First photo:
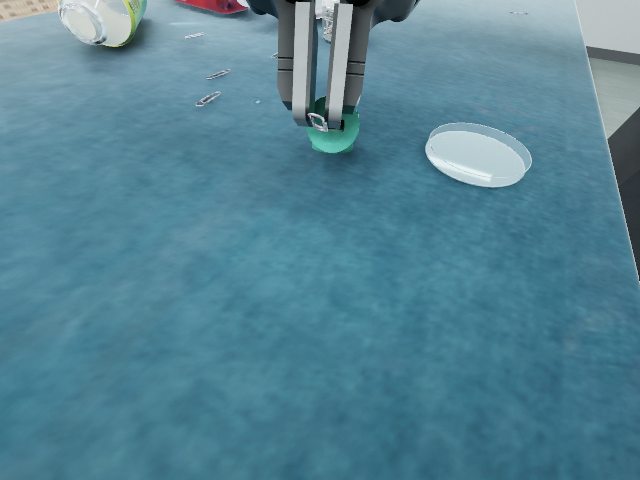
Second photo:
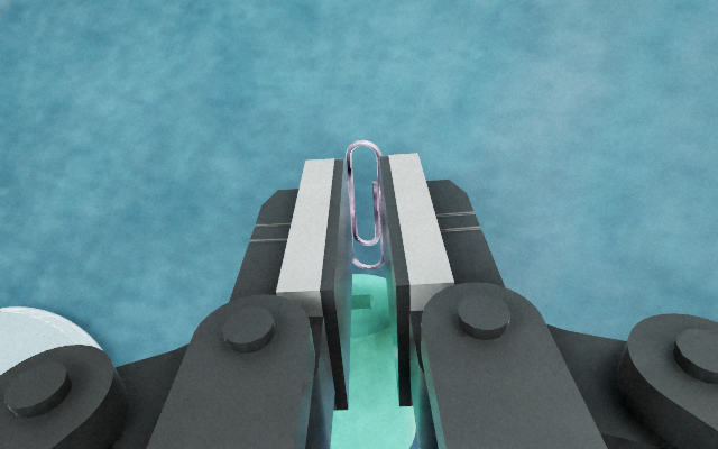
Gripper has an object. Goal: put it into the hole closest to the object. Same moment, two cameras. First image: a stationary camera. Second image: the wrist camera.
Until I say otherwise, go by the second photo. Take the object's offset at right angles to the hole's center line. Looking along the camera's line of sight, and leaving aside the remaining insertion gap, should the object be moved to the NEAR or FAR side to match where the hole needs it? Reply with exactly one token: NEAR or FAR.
NEAR
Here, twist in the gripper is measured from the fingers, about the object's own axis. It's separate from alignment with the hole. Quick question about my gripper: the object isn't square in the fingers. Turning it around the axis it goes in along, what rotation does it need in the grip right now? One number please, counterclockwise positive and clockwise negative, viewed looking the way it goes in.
12°
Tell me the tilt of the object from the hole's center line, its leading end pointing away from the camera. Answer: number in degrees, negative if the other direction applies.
13
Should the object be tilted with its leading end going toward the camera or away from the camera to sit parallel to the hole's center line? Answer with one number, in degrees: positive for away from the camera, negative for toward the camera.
-13
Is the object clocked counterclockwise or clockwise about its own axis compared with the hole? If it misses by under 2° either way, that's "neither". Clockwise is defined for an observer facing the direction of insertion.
clockwise
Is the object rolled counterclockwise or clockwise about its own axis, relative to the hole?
clockwise
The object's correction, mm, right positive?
-5.6 mm
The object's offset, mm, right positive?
5.6 mm
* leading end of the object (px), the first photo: [320, 129]
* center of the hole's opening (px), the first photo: [332, 125]
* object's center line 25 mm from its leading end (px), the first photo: [317, 117]
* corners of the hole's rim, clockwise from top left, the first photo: [320, 118], [345, 119], [344, 132], [320, 130]
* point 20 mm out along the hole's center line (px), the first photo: [331, 127]
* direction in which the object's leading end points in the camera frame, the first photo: [0.06, -0.24, 0.97]
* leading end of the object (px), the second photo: [368, 269]
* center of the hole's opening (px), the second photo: [344, 302]
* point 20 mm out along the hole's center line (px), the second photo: [335, 211]
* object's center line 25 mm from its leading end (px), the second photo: [361, 160]
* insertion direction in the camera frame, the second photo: [0.07, 0.93, 0.35]
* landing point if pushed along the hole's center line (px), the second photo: [370, 296]
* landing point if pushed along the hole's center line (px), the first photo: [321, 128]
